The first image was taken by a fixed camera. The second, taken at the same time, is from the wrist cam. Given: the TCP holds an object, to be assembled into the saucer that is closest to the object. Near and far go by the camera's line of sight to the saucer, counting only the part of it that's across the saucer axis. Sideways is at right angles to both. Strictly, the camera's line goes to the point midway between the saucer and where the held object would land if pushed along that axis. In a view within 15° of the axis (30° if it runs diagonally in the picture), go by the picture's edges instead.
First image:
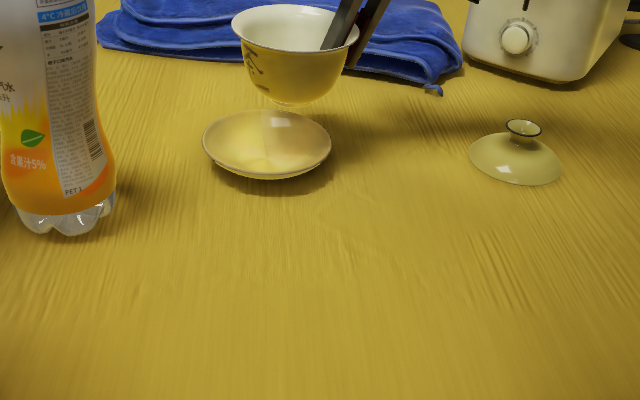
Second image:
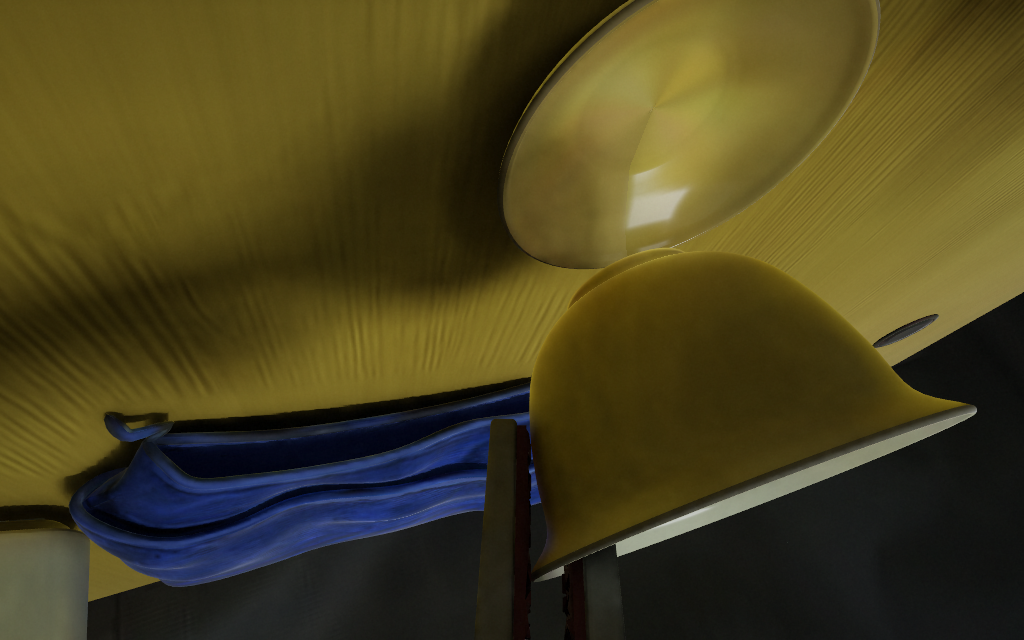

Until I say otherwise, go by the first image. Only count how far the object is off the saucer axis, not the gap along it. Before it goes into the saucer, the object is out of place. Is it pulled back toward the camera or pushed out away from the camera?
Pushed out
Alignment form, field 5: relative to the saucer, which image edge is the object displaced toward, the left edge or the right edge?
Right edge
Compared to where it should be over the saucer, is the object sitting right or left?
right
